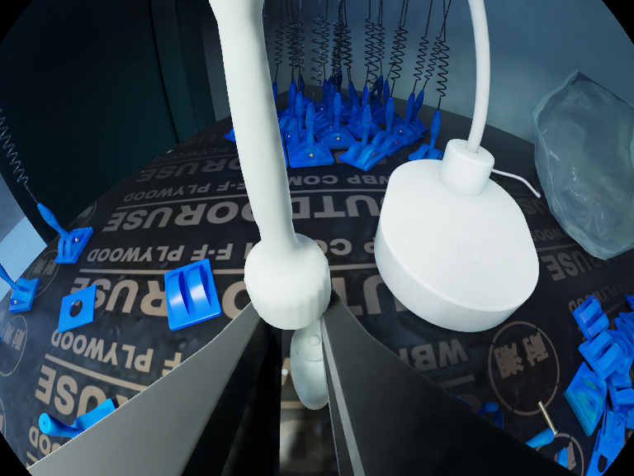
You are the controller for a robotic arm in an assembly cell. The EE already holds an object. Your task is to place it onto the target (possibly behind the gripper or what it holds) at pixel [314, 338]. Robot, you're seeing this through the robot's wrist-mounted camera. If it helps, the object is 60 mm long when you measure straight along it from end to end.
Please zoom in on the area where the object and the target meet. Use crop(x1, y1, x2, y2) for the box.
crop(170, 160, 400, 390)
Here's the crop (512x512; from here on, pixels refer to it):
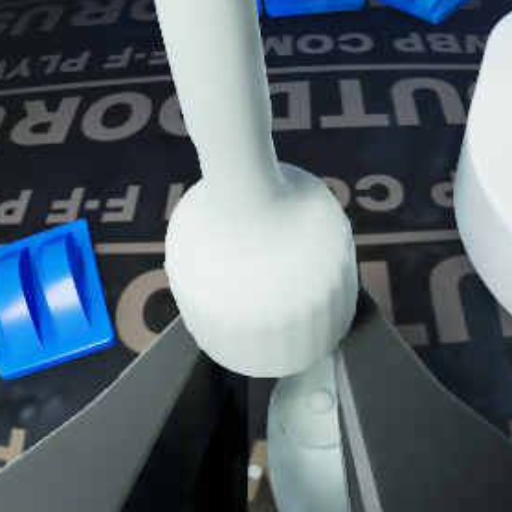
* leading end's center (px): (269, 295)
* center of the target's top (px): (320, 397)
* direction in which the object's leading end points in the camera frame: [0.02, 0.63, 0.78]
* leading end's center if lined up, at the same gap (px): (317, 303)
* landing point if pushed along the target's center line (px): (286, 391)
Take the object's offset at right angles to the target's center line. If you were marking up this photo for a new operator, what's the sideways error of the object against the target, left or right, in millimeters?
Left, 4.8 mm
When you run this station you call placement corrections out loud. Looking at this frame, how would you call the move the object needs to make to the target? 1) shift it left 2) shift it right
2
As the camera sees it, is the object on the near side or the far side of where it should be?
the far side
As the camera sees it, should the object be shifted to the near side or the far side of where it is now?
the near side
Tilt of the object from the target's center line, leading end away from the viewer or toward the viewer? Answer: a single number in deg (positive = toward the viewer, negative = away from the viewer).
-5
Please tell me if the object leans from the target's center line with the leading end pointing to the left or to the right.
right
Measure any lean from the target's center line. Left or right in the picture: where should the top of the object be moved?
Right
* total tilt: 5°
